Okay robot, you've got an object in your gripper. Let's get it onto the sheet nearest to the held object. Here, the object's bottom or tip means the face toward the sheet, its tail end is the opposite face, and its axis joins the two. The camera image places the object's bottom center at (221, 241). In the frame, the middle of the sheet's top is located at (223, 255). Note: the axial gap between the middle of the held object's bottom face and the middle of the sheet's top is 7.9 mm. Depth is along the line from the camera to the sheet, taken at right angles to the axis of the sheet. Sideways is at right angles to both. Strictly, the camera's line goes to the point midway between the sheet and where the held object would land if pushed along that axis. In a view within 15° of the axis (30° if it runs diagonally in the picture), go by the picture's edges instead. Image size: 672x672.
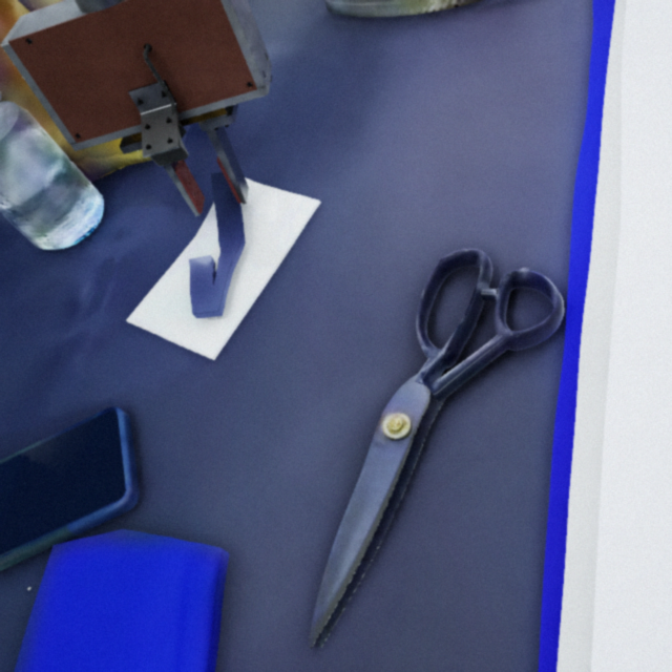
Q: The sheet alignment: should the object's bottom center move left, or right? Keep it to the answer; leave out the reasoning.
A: Left
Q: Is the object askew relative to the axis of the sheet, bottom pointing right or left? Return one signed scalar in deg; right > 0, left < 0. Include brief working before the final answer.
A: Bottom at (221, 241)
10 mm back along its center line: (216, 233)
If it were straight, that would be at (215, 232)
The difference has a component of 0.3 px right
At about 1.29 px/mm, that's 0.3 / 1.29 = 0.2 mm
Its tail end leans asin(0.2 / 10) = 1° that way, so its bottom points left
Final answer: -1
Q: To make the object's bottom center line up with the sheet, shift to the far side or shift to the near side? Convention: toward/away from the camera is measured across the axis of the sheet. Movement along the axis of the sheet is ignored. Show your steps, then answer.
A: Bottom at (221, 241), sheet at (223, 255)
Gap along the axis ≈ 7.9 mm
Pushed straight on, it lands at (226, 248)
Its miss has a component of 4.8 px to the far side
Scale that way ≈ 0.8 px/mm
Offset = 4.8 / 0.8 = 6.0 mm
Final answer: Near side
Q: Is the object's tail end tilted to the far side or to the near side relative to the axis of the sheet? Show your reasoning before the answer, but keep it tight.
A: If it were straight, the object would be seen about 52° from end-on
It's seen about 49° from end-on
Its tail end leans 52 - 49 = 3° to the near side, so its bottom points to the far side
Final answer: Near side
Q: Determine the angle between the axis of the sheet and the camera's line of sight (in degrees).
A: 51°
